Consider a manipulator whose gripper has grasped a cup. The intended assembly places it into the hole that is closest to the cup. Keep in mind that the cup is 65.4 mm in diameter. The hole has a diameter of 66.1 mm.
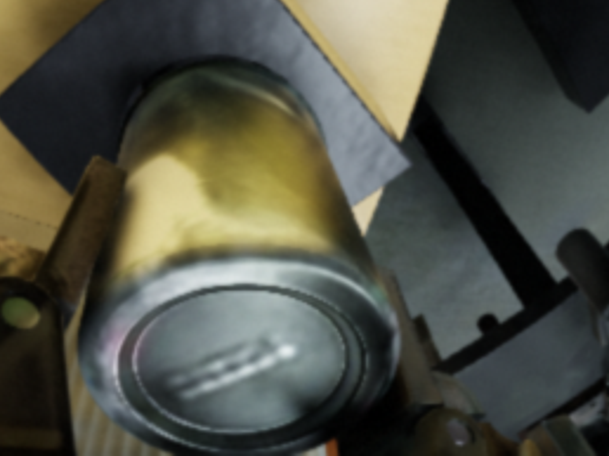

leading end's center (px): [222, 163]
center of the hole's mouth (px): [219, 151]
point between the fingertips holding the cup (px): [234, 244]
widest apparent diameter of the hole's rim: 203 px
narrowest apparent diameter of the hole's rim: 176 px
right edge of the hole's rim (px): [321, 161]
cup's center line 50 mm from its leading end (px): [229, 244]
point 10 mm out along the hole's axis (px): [217, 167]
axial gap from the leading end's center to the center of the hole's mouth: 8.0 mm
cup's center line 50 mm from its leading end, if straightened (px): [212, 271]
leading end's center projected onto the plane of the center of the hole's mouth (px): [224, 150]
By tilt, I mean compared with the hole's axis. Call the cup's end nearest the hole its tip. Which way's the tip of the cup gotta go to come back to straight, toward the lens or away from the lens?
Toward
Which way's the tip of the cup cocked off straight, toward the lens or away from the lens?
Away
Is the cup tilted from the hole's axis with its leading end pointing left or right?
left
